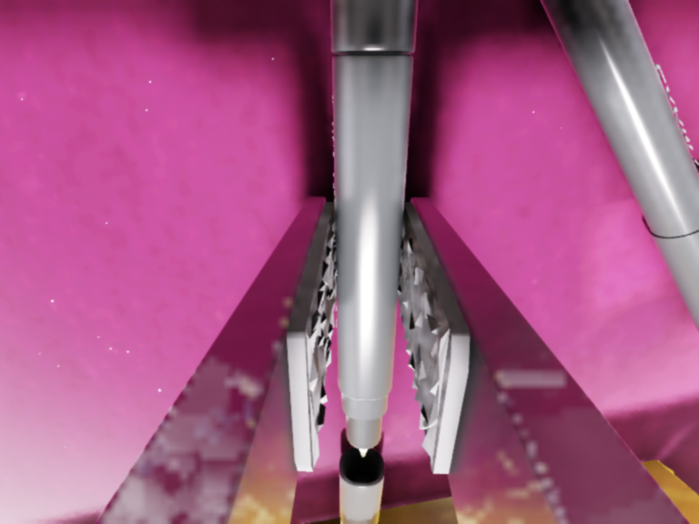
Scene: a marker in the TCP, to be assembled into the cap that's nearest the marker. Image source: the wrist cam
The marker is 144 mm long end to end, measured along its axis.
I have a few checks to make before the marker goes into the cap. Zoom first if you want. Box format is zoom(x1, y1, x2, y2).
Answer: zoom(280, 360, 430, 510)
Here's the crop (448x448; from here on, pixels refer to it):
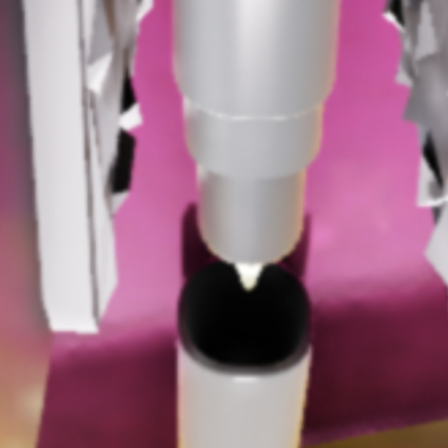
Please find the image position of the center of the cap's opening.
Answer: (245, 310)
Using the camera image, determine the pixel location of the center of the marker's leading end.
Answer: (248, 284)
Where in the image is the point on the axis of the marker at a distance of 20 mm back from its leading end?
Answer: (252, 139)
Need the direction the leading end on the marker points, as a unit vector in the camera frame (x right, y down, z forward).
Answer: [0.00, 0.90, 0.44]
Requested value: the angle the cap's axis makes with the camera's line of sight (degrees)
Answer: 38 degrees
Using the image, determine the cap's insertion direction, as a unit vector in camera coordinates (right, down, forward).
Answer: [-0.02, 0.91, 0.42]
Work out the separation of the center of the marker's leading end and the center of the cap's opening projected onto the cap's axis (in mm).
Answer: 0.9 mm
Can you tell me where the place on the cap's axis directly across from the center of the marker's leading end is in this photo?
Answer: (245, 304)
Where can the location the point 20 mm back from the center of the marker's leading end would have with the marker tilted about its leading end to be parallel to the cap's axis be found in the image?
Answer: (257, 135)
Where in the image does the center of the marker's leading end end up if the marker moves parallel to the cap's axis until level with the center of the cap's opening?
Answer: (248, 290)
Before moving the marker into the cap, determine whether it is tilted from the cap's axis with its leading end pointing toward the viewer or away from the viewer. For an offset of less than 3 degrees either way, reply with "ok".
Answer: ok
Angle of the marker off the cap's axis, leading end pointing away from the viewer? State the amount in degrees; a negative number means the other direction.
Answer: +1
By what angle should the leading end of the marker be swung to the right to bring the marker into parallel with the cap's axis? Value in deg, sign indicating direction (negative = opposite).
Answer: -1
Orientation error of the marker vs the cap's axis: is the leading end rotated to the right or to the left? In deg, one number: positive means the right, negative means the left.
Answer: +1
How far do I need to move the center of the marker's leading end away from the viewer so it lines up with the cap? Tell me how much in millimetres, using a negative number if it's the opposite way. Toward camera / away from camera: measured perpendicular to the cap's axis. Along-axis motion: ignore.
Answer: -2.3
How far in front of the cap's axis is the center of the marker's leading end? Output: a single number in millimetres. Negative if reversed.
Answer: -2.3
